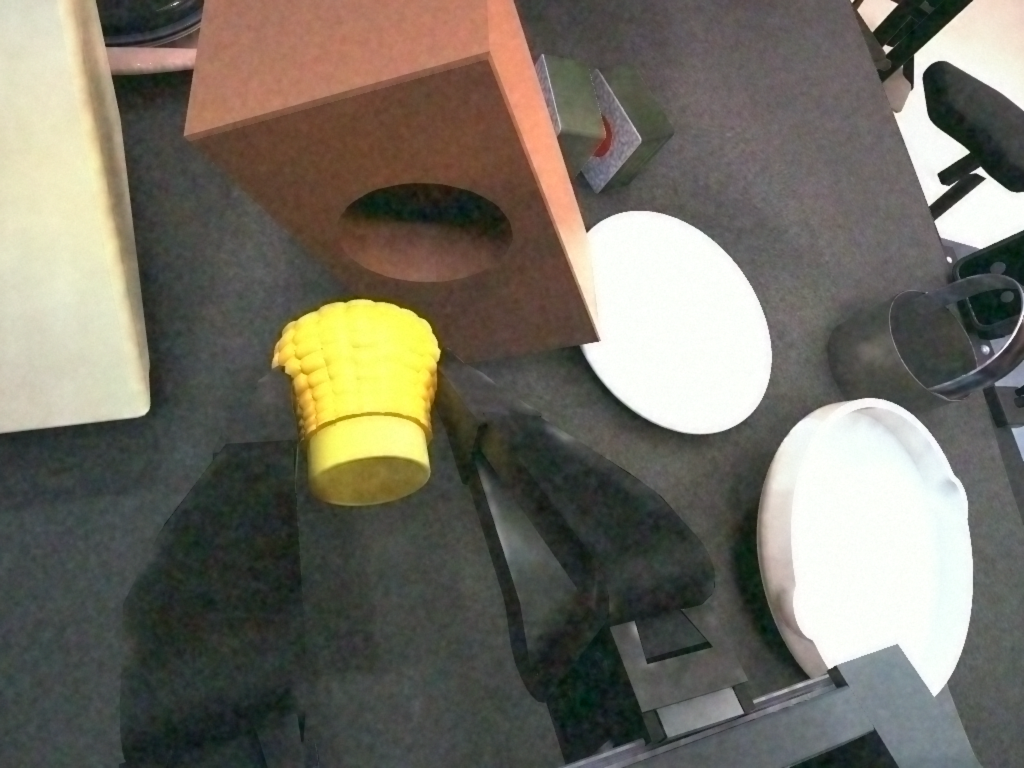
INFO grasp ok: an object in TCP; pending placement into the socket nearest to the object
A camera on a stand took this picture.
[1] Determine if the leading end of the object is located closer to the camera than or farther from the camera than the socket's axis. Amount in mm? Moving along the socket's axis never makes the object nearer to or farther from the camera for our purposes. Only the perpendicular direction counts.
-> 17.5 mm farther
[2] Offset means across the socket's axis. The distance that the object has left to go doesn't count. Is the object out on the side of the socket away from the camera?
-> Yes
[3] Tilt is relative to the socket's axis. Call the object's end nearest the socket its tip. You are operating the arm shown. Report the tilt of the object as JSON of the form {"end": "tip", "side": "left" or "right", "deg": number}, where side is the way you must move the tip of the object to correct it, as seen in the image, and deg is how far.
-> {"end": "tip", "side": "right", "deg": 7}
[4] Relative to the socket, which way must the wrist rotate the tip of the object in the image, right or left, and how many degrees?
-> Right, 7 degrees
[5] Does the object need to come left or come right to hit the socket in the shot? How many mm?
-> Right, 15.8 mm
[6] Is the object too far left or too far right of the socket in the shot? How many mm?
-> Left, 15.8 mm
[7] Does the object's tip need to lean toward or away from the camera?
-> It needs to lean toward the camera.
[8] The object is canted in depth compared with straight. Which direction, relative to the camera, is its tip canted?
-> Away from the camera
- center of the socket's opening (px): x=426, y=238
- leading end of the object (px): x=357, y=348
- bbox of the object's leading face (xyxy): [275, 298, 435, 389]
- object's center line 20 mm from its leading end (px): x=364, y=418
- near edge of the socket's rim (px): x=431, y=183
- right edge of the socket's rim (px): x=511, y=243
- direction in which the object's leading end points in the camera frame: [-0.20, -0.84, 0.51]
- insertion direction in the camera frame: [-0.05, -0.94, 0.35]
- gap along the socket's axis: 21.0 mm
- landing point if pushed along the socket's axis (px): x=360, y=273
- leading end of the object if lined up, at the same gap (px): x=426, y=318
